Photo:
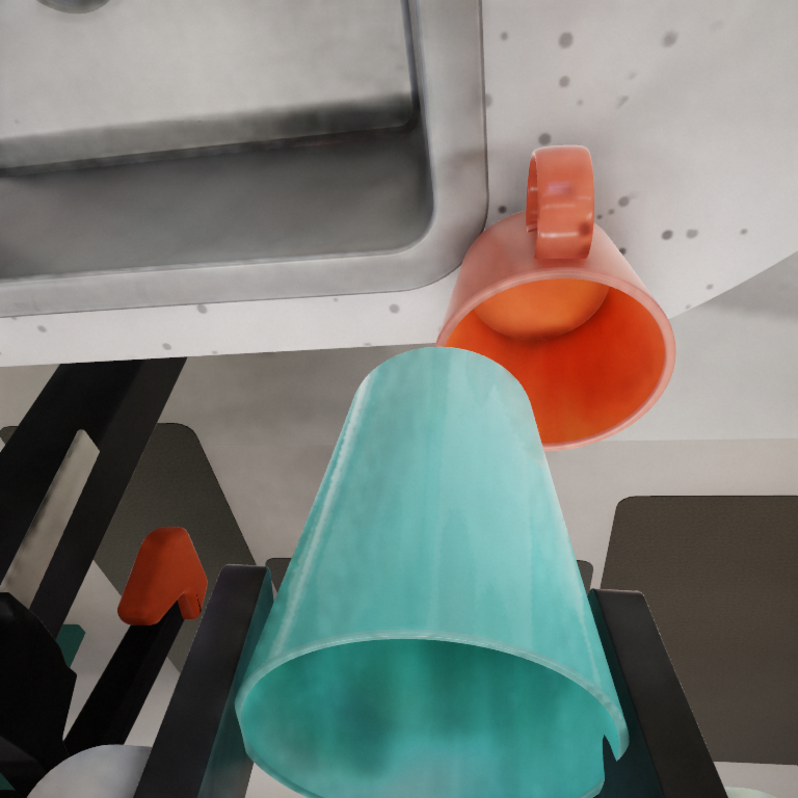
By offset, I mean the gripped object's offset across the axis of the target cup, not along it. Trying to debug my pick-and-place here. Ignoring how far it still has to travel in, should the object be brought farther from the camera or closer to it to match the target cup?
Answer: Farther

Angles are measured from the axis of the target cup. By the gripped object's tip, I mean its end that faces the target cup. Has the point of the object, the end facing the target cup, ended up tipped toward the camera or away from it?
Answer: Away from it

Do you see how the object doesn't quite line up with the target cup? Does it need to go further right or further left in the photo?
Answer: It needs to go further right.

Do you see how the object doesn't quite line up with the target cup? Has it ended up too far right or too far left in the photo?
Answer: It's ended up too far left.
